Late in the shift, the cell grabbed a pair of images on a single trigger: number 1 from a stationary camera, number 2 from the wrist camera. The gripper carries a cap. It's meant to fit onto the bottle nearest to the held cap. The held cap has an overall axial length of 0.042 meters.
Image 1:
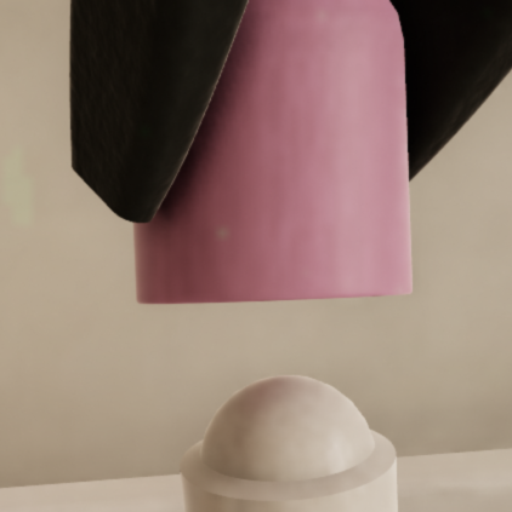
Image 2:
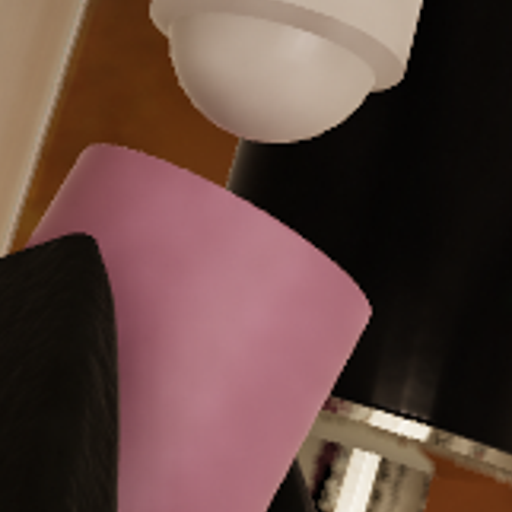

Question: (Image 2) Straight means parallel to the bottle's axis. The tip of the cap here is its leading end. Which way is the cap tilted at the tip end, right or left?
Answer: Right

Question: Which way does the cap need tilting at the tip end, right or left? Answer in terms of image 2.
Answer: Left

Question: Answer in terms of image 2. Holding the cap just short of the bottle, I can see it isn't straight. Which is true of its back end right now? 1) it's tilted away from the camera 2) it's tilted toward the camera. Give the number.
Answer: 2

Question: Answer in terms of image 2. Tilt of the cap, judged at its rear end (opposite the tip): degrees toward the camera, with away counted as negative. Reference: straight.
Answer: 4°

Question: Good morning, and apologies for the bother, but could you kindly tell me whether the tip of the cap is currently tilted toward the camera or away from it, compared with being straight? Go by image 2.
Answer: Away
